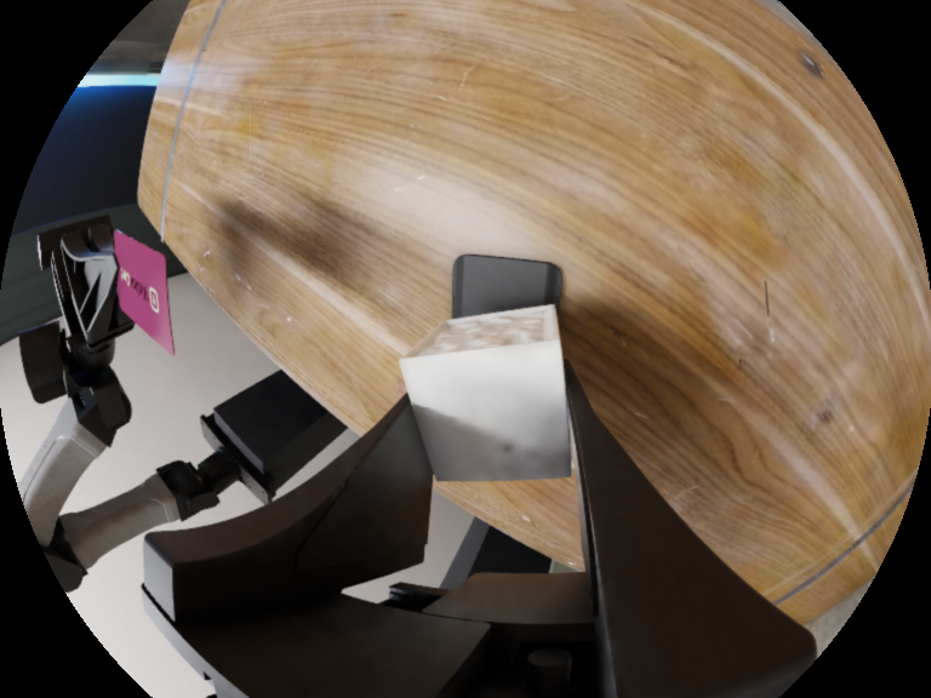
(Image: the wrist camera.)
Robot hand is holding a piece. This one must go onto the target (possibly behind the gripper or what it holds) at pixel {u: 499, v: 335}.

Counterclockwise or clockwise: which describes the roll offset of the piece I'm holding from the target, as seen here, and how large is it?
Counterclockwise, 15°.
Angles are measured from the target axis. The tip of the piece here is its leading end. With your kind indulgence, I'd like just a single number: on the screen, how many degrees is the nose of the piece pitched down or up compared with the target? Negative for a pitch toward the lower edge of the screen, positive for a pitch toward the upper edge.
-2°
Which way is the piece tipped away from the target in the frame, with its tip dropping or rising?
dropping
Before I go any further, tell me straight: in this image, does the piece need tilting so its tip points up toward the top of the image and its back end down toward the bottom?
Yes
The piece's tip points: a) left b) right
a
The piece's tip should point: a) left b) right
b
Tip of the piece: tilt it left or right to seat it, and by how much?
Right by 7°
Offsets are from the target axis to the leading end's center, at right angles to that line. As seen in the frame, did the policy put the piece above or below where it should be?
Below
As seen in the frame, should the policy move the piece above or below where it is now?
Above
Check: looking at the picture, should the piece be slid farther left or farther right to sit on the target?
Farther left
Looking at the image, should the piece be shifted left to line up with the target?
Yes
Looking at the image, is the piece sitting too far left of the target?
No
